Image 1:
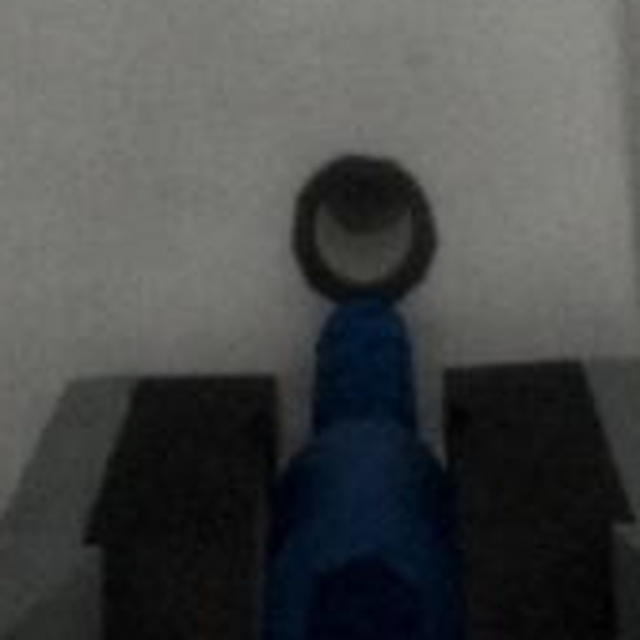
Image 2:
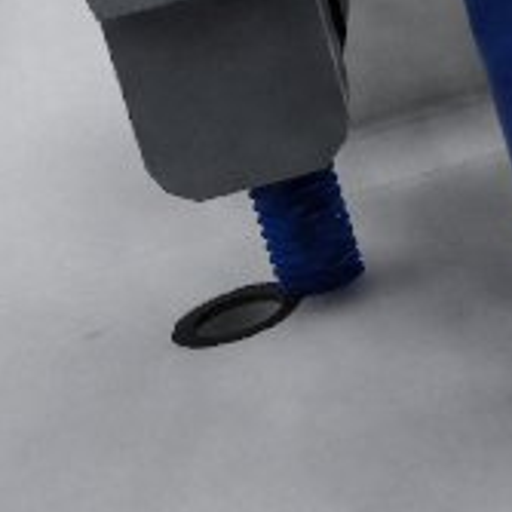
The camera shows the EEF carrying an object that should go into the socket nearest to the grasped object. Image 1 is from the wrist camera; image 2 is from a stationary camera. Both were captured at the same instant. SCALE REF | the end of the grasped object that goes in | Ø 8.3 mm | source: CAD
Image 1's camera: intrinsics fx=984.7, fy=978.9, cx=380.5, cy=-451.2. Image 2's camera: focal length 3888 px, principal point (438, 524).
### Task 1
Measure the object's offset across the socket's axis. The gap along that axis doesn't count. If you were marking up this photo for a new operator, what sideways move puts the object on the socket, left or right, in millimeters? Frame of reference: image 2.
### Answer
Left, 8.4 mm
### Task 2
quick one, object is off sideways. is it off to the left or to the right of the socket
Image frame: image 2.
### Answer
to the right
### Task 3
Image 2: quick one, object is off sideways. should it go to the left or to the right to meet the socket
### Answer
to the left
